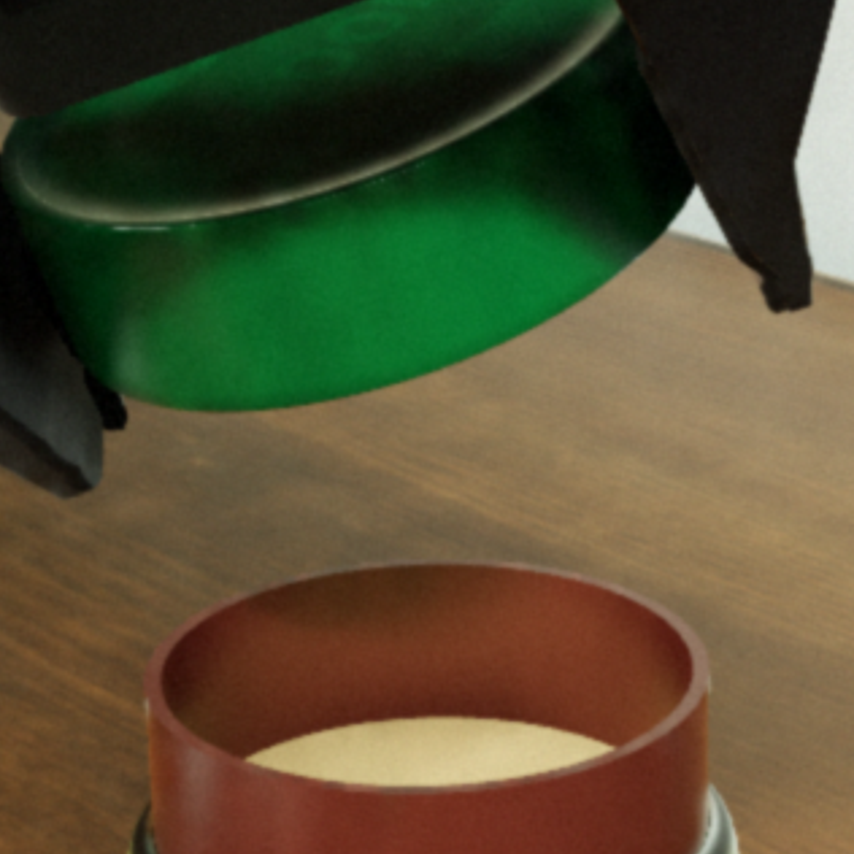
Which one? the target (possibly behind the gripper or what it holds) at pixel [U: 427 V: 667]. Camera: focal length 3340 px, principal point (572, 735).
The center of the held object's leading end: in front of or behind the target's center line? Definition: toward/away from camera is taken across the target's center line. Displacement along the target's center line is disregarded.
behind

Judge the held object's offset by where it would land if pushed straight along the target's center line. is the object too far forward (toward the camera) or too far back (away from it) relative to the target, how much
too far back, 6.4 mm

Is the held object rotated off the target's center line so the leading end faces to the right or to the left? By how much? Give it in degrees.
right, 16°

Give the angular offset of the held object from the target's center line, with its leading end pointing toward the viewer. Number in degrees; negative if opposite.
-8

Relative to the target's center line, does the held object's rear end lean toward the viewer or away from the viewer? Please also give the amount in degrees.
toward, 8°

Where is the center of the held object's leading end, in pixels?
(385, 231)

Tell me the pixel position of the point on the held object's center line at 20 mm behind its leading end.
(321, 52)

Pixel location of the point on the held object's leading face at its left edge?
(74, 323)

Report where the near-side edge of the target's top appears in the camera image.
(432, 795)

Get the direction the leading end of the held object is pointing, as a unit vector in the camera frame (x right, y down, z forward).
[0.28, 0.79, 0.55]

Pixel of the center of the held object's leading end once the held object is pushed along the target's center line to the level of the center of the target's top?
(399, 643)

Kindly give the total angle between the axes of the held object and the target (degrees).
18°
